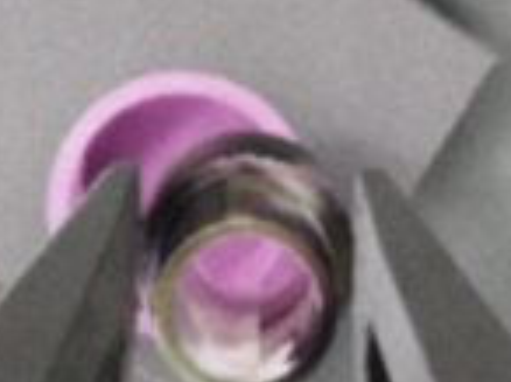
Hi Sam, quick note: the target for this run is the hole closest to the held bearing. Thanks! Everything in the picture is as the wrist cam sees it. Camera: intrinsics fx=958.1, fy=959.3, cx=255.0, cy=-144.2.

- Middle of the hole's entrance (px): [180, 204]
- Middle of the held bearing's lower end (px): [246, 232]
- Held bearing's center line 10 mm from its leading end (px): [245, 270]
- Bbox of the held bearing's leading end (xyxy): [143, 129, 350, 336]
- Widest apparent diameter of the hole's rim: 226 px
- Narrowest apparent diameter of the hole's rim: 222 px
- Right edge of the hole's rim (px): [291, 209]
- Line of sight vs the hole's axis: 19°
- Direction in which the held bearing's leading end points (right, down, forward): [0.00, -0.01, 1.00]
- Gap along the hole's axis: 14.8 mm
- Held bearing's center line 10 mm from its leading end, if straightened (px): [248, 268]
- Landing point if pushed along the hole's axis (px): [244, 191]
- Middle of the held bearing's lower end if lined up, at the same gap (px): [173, 248]
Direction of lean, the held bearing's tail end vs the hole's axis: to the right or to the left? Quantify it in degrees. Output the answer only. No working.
1° left
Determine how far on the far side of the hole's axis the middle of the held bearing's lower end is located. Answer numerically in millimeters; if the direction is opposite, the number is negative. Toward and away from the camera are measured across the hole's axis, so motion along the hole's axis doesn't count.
-2.2
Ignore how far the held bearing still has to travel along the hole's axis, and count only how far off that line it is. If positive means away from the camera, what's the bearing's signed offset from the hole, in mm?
-2.2 mm
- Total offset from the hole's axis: 8.8 mm
